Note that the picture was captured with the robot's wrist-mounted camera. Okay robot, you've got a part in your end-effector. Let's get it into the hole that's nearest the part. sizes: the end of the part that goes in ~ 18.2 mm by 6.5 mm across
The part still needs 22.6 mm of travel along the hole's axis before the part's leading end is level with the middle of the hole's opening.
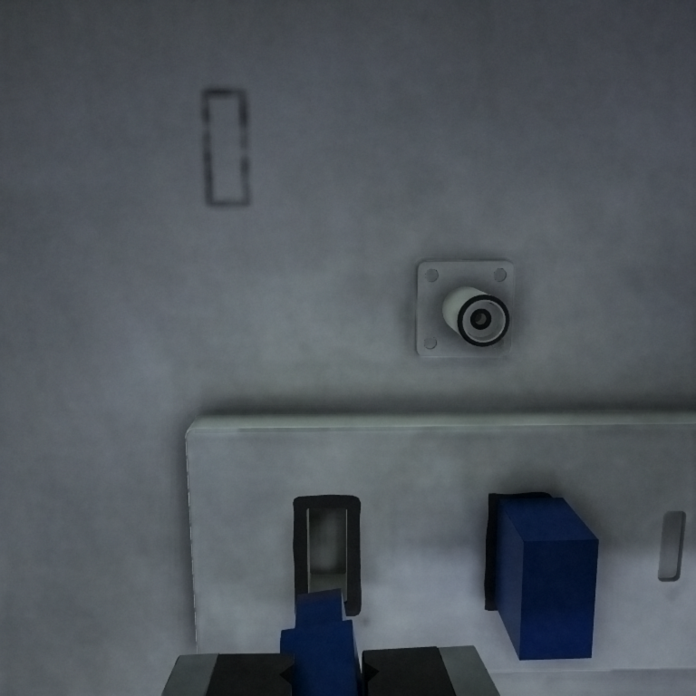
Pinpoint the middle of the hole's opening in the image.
(327, 557)

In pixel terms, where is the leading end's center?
(329, 645)

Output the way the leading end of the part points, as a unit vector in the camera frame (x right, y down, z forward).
[-0.03, -0.21, 0.98]

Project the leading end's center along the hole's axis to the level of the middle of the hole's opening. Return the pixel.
(329, 566)

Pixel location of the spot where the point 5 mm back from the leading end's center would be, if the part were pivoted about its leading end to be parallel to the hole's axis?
(328, 667)

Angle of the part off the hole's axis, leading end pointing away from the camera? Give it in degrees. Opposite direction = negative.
-1

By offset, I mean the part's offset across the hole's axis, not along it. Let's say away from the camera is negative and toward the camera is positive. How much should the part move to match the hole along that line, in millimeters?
+2 mm

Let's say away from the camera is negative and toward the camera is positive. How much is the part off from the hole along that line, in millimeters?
-2 mm

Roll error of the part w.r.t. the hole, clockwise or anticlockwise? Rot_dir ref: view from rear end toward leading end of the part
anticlockwise

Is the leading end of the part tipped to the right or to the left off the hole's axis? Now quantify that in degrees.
0°

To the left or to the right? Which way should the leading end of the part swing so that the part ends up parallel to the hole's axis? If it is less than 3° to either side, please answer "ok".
ok

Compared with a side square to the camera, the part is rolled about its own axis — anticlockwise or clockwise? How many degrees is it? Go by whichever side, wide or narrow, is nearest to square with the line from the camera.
anticlockwise, 9°
